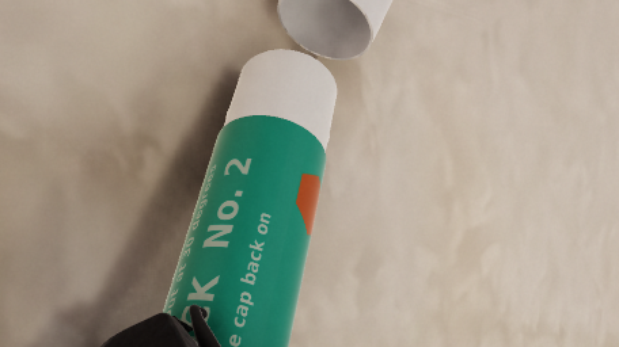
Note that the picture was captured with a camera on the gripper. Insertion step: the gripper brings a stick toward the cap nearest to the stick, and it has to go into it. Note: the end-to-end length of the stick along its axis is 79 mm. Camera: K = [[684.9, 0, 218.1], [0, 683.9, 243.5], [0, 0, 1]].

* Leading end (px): [288, 86]
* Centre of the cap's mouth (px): [324, 24]
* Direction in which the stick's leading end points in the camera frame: [0.24, -0.84, 0.49]
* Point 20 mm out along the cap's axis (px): [281, 106]
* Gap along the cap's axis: 16 mm
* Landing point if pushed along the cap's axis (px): [321, 21]
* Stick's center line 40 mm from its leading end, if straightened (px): [188, 274]
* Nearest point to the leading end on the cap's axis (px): [290, 88]
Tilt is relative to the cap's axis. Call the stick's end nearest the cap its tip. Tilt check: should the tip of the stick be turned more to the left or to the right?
right
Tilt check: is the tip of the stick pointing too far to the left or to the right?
left
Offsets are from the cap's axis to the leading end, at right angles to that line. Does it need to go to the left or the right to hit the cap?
right
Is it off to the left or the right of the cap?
left
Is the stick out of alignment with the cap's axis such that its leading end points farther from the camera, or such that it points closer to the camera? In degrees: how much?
Farther, 12°
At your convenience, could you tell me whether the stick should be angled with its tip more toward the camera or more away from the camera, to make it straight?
Toward
